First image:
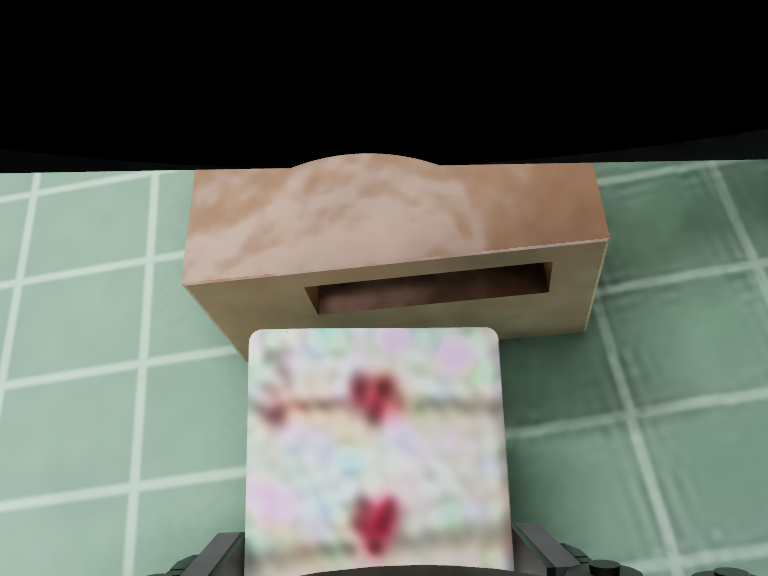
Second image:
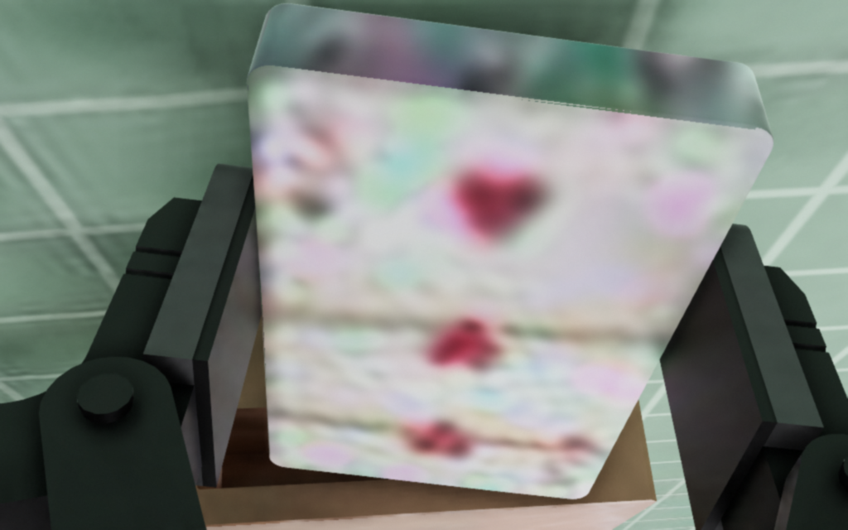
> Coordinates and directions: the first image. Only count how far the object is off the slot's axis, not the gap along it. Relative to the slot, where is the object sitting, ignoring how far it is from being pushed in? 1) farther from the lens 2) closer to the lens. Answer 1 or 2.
2
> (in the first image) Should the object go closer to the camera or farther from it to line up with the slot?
Farther
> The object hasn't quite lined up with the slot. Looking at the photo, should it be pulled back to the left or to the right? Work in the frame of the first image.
It should be pulled back to the right.
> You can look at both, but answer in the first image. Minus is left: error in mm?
-14.4 mm
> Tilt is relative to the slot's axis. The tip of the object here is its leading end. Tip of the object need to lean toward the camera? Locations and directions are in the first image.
No
